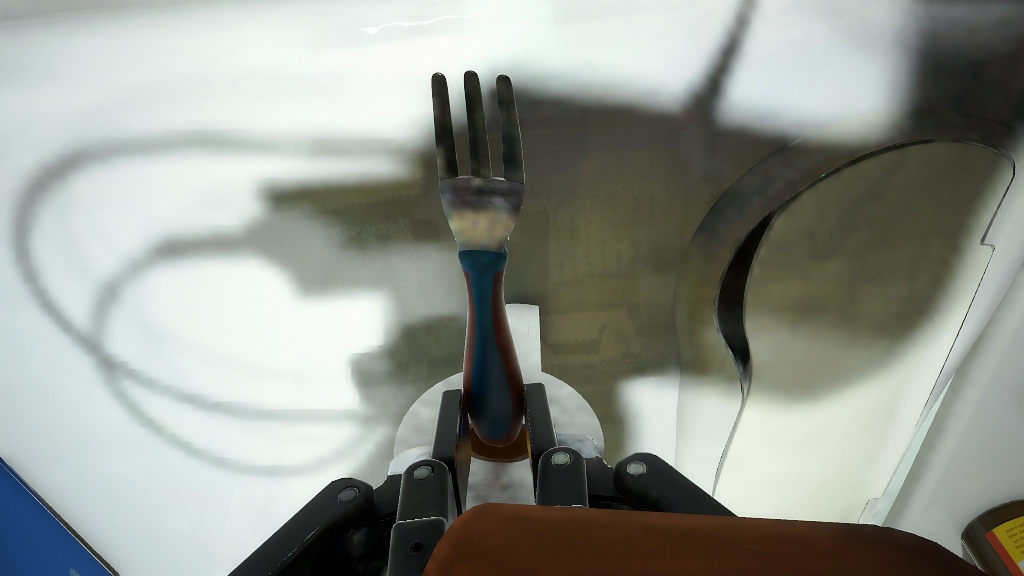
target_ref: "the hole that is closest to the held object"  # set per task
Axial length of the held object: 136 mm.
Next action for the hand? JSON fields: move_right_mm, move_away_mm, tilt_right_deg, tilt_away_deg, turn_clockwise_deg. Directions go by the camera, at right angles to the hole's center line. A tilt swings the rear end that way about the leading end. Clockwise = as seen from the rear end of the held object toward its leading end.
{"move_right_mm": 0.5, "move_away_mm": 3.3, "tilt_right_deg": 0, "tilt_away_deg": 4, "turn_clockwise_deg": 0}
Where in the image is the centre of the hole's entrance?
(499, 440)
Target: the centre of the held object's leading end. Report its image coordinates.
(497, 442)
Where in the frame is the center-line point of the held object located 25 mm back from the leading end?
(494, 399)
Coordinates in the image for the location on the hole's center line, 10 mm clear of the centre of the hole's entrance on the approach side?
(498, 422)
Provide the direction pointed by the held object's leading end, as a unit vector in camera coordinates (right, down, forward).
[0.02, 0.73, 0.69]
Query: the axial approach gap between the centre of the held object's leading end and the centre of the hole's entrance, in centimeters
0.3
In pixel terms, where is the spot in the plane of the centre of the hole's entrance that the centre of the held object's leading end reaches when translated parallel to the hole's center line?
(498, 448)
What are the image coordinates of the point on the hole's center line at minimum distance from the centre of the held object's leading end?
(498, 434)
